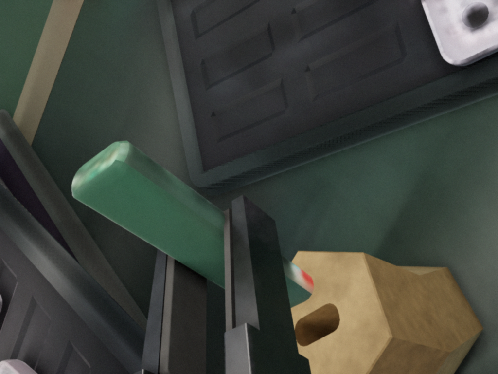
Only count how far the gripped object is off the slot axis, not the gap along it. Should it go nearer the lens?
No

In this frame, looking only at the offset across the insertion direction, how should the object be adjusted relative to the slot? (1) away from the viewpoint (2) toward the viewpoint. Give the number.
1

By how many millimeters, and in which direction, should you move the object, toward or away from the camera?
4.3 mm away from the camera

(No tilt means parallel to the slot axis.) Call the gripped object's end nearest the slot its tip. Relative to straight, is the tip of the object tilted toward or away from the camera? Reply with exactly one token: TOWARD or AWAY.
AWAY

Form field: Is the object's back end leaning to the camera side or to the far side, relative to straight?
The back end leans 2.9° to the camera side.

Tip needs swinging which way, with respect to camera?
Toward the camera.

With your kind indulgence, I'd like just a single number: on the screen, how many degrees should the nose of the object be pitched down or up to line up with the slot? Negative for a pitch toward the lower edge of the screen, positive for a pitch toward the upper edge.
+12.1°

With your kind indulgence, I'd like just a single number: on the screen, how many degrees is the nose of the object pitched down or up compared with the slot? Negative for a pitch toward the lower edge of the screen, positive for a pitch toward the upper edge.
-12.1°

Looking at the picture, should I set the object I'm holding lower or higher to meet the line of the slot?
lower

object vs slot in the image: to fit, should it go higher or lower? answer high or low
low
